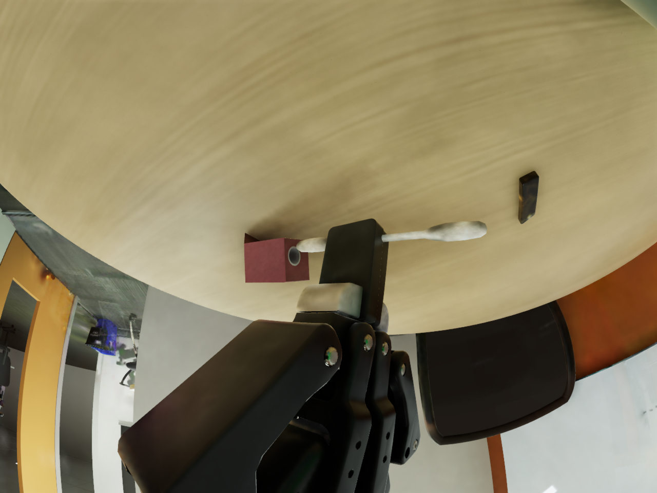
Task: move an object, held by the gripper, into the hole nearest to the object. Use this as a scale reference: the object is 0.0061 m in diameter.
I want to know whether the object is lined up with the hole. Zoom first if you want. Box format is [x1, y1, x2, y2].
[250, 200, 350, 300]
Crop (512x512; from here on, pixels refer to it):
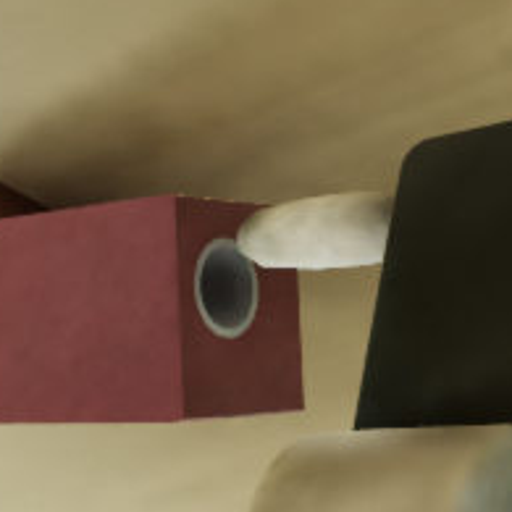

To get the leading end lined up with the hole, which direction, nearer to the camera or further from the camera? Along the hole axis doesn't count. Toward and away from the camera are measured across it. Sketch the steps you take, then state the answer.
Leading end at (245, 239), hole at (227, 287)
Gap along the axis ≈ 4.8 mm
Pushed straight in, it lands at (205, 244)
Its miss has a component of 17.4 px nearer to the camera
Scale that way ≈ 6.88 px/mm
Offset = 17.4 / 6.88 = 2.5 mm
So: Further

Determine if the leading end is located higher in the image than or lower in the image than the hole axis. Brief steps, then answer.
Leading end at (245, 239), hole at (227, 287)
Gap along the axis ≈ 4.8 mm
Pushed straight in, it lands at (205, 244)
Its miss has a component of 45.2 px toward the top of the picture
Scale that way ≈ 10.79 px/mm
Offset = 45.2 / 10.79 = 4.2 mm
So: Higher

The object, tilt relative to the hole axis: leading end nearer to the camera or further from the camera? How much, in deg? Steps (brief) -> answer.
Leading end at (245, 239)
10 mm back along its center line: (329, 231)
If it were straight, that would be at (336, 229)
The difference has a component of 6.7 px nearer to the camera
At about 6.69 px/mm, that's 6.7 / 6.69 = 1.0 mm
Its tail end leans asin(1.0 / 10) = 6° that way, so its leading end points further from the camera
So: 6 degrees further
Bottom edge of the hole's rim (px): (231, 329)
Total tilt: 6 degrees
